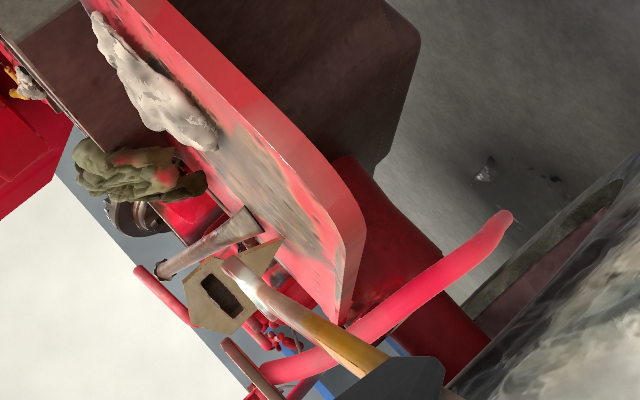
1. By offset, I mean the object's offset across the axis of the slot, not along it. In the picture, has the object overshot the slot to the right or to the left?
It has overshot to the left.
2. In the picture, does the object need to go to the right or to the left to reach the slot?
It needs to go to the right.
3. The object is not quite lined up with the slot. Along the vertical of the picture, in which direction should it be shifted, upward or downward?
Downward
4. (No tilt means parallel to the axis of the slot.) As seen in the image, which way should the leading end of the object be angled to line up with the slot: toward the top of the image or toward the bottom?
bottom
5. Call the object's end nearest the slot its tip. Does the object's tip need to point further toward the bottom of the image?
Yes
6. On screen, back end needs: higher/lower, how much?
Higher, 3.3°
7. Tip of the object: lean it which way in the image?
Right
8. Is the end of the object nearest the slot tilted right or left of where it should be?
left
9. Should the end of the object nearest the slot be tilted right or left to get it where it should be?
right
